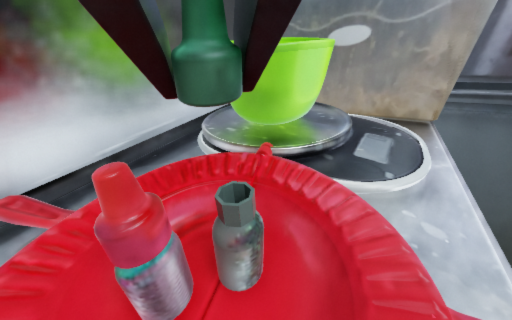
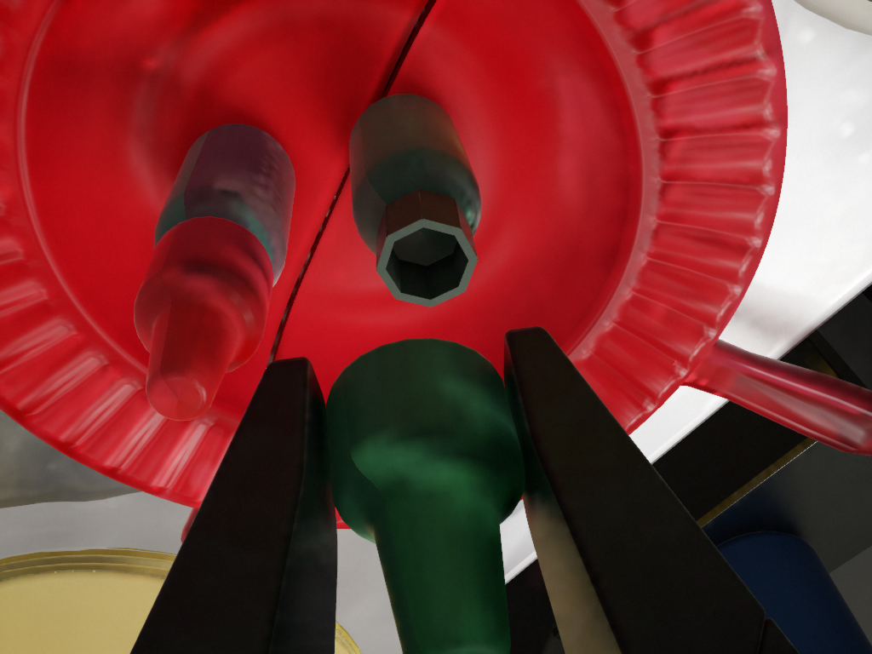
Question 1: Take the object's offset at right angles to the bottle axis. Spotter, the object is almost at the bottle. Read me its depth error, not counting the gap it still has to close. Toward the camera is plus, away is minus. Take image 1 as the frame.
-3.6 mm

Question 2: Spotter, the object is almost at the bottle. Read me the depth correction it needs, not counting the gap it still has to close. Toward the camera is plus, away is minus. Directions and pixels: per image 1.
+3.6 mm

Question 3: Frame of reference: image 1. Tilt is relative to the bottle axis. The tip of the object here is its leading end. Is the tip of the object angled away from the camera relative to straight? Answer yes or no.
yes

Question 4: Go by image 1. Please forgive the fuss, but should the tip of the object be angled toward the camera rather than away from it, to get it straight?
Yes

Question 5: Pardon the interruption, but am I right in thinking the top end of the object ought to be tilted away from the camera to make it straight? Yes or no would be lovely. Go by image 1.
Yes

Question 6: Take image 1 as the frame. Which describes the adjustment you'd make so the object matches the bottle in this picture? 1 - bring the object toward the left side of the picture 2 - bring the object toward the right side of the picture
2

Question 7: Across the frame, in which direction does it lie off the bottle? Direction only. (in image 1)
left

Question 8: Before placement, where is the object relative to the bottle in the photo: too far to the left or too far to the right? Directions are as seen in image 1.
It's too far to the left.
